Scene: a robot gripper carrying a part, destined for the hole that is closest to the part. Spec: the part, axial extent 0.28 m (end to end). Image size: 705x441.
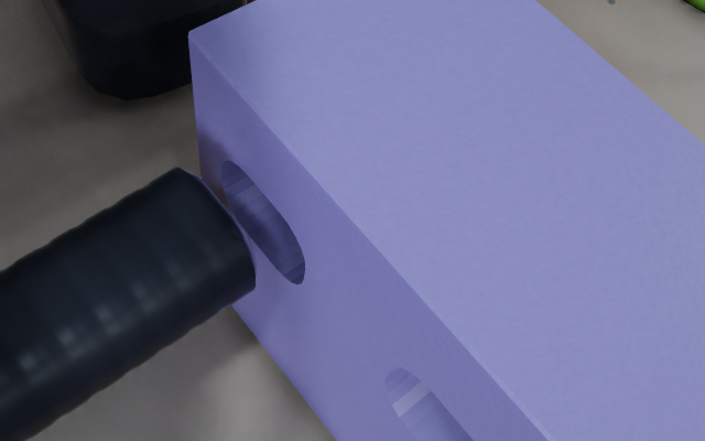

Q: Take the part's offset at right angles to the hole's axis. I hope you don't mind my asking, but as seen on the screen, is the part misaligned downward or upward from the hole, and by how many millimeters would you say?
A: Upward, 4.3 mm

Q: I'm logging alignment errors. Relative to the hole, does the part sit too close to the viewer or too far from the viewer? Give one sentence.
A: It sits too close to the viewer.

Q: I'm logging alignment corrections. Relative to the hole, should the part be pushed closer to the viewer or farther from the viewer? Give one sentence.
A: It should be pushed farther from the viewer.
